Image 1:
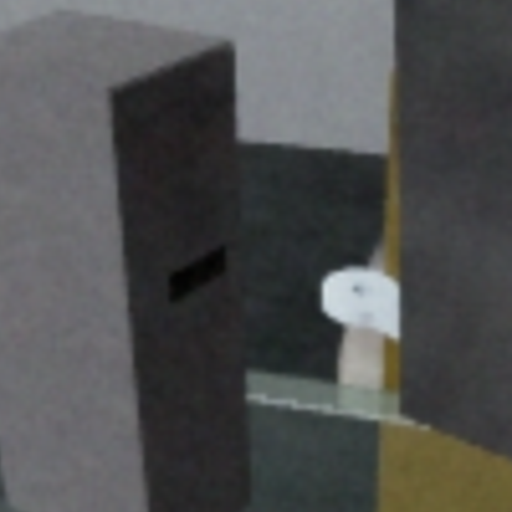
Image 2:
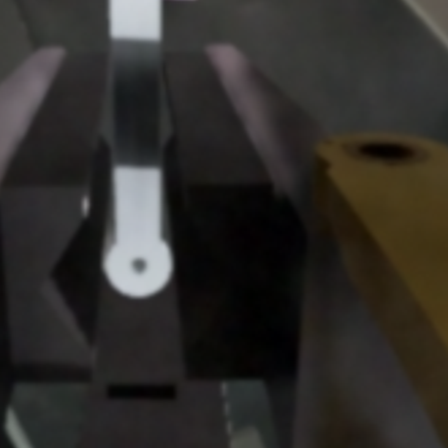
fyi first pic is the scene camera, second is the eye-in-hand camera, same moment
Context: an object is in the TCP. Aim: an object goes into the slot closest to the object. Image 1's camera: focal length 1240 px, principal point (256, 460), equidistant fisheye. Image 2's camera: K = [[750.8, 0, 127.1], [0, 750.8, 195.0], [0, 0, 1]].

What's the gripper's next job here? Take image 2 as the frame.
Swing the object's tail end 8° nearer to the camera, pivoting on its leading end. Shift the object 6 mm further from the camera. Then slide it straight in.
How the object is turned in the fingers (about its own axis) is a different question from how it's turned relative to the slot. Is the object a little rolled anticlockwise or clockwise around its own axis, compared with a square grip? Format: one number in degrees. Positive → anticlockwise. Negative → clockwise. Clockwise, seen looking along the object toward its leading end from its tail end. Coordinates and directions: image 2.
0
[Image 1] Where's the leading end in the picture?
(329, 282)
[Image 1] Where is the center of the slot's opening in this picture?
(198, 273)
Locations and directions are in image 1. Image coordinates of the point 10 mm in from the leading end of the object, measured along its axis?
(384, 308)
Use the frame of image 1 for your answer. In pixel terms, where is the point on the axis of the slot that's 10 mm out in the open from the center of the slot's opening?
(246, 290)
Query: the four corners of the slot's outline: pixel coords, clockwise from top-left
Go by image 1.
(168, 276), (225, 243), (226, 271), (170, 304)
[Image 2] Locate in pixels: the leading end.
(138, 293)
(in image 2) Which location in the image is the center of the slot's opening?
(141, 391)
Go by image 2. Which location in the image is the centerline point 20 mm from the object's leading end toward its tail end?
(137, 187)
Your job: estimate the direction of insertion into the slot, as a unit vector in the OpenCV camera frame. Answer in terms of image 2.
[0.01, 0.93, 0.36]
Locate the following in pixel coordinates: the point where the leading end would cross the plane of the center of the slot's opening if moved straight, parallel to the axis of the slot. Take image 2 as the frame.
(140, 411)
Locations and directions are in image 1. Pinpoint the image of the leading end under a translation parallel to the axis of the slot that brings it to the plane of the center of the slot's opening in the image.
(197, 238)
